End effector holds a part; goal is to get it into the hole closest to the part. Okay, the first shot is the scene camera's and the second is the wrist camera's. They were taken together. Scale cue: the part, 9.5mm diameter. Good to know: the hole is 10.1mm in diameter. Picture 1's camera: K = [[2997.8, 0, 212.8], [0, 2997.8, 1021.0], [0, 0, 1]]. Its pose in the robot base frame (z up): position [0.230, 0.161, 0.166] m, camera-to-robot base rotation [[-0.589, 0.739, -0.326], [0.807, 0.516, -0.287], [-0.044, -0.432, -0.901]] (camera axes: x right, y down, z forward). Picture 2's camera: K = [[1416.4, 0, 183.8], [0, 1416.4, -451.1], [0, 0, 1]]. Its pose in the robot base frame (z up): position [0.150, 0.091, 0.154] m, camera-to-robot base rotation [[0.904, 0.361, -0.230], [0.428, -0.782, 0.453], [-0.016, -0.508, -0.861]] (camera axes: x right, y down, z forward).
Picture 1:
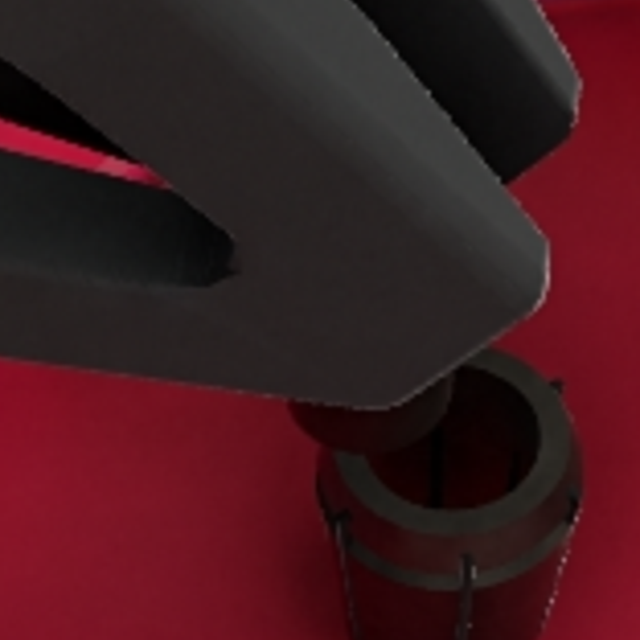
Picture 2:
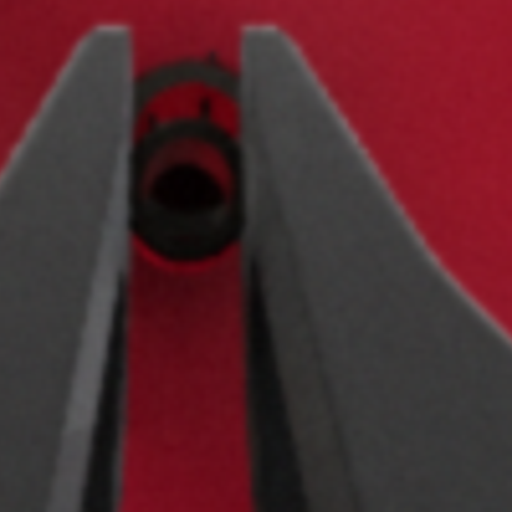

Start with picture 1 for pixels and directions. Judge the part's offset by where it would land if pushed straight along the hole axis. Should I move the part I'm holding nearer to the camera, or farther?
I should move it nearer.
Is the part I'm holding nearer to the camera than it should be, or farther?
It's farther than it should be.
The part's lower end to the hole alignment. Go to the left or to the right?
right
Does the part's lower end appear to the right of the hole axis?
no
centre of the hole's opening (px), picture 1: (451, 437)
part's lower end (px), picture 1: (368, 388)
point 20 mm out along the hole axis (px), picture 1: (461, 199)
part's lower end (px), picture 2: (185, 207)
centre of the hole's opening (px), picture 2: (191, 146)
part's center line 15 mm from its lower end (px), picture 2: (187, 187)
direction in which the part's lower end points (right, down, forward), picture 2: [-0.01, 0.50, 0.87]
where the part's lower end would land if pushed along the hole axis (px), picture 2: (186, 210)
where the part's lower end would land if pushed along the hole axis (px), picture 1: (367, 419)
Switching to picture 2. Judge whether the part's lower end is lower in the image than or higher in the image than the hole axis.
lower
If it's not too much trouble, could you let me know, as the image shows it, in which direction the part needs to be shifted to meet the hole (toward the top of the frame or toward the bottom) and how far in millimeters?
Toward the top of the frame, 5 mm
